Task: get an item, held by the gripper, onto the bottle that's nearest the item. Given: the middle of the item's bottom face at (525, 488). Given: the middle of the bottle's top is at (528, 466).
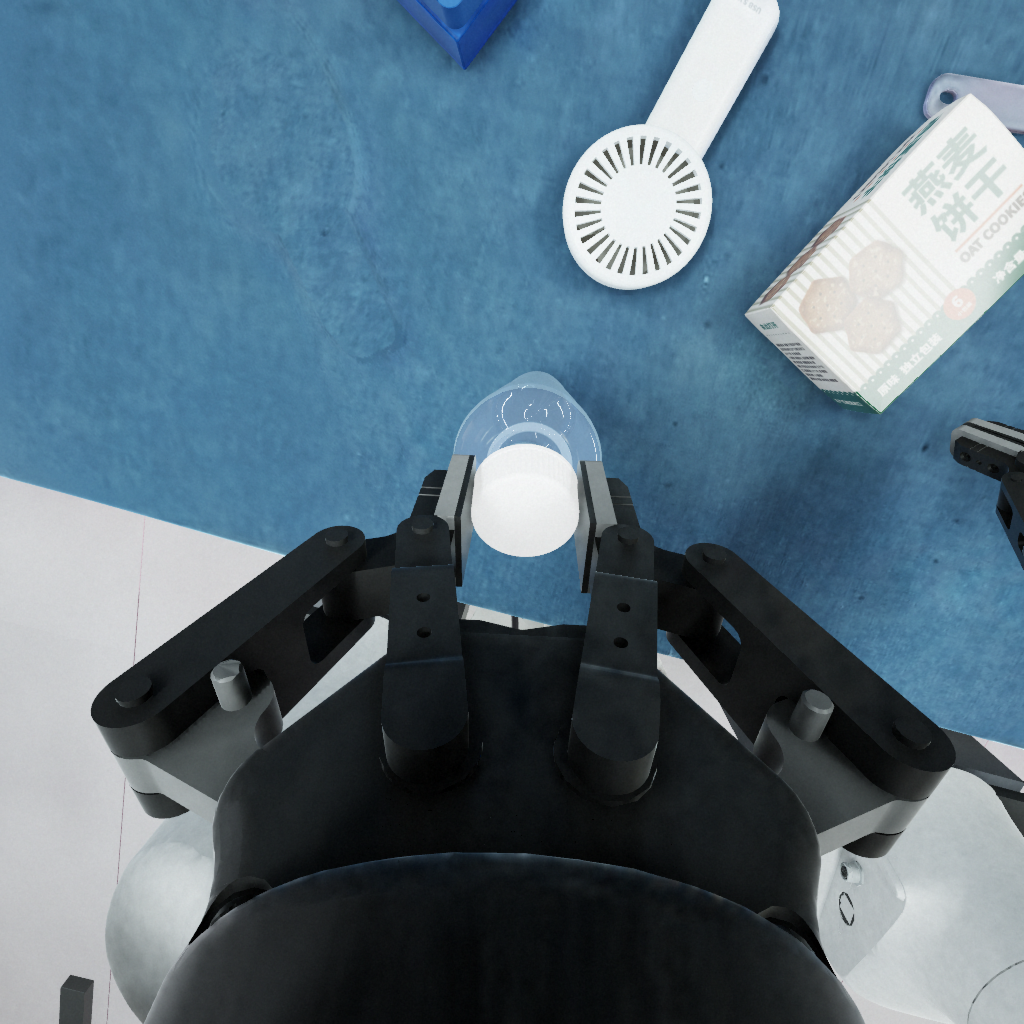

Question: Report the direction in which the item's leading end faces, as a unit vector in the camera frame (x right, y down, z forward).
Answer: [0.03, -0.63, 0.78]
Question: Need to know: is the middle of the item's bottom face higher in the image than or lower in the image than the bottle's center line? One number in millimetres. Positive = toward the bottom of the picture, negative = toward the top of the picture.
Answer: 0.5
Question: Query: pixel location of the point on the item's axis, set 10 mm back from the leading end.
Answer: (525, 508)
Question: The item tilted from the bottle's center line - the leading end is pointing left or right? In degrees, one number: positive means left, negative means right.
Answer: 1
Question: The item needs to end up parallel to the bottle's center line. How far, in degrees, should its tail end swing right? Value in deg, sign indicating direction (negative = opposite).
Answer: -1
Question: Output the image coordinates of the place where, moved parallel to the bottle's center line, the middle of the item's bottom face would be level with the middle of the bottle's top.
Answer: (528, 467)
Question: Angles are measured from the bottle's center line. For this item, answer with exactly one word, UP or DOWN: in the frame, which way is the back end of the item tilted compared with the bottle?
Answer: DOWN
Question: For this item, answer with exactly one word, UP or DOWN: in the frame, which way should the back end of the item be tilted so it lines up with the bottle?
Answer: UP
